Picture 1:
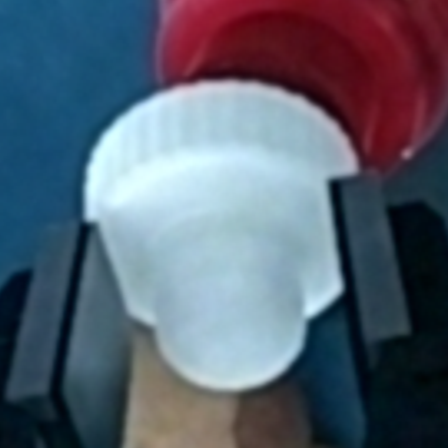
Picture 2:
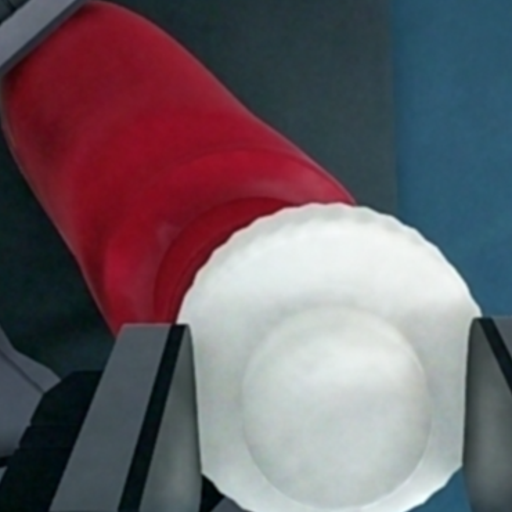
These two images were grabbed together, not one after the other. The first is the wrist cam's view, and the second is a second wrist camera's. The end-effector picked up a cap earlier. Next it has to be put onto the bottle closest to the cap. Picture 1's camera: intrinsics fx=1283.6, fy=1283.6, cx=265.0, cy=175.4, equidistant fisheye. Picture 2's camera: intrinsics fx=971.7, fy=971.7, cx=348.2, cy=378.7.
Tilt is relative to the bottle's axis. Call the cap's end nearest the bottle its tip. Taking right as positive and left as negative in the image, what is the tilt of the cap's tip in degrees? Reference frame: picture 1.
-18°
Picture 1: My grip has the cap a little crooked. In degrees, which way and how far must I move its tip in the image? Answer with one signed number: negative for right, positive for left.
-18°
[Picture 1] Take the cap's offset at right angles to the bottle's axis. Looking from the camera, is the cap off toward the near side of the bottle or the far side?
Far side
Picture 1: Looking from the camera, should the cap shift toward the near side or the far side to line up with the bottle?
Near side
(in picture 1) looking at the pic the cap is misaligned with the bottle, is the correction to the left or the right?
to the right
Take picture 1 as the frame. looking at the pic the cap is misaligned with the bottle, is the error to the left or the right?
to the left
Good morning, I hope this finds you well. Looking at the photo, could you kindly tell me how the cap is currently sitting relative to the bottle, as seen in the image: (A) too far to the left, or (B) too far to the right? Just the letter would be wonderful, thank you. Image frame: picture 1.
A
